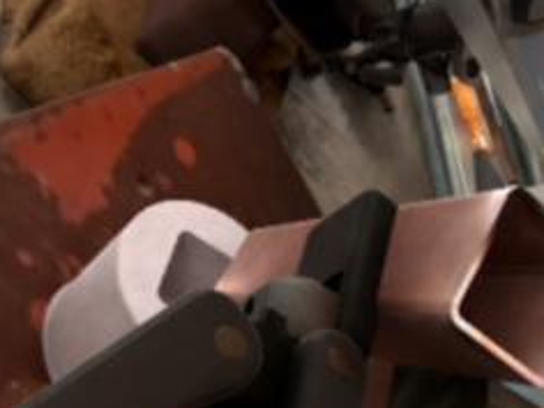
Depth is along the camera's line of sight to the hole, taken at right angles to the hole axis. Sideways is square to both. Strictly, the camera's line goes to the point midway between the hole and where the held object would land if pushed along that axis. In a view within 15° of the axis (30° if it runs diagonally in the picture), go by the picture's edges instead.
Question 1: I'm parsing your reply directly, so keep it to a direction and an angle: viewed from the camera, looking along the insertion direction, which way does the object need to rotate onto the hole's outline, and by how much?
counterclockwise 3°

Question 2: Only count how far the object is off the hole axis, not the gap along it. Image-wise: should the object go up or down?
Up

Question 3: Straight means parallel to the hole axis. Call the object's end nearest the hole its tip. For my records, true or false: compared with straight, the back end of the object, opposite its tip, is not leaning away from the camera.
True

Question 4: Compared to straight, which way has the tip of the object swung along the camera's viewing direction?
Away from the camera

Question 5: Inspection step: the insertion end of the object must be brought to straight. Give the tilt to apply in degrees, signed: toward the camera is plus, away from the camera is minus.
25°

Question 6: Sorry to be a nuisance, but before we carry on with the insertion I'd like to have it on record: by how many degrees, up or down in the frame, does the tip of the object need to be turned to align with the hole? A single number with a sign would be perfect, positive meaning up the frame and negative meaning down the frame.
-12°

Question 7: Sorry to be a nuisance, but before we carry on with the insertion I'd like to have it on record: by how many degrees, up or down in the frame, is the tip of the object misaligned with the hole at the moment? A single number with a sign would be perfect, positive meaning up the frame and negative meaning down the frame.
+12°

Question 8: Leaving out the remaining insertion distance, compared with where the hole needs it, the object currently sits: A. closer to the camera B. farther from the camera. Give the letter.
B

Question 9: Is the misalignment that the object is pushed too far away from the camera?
Yes
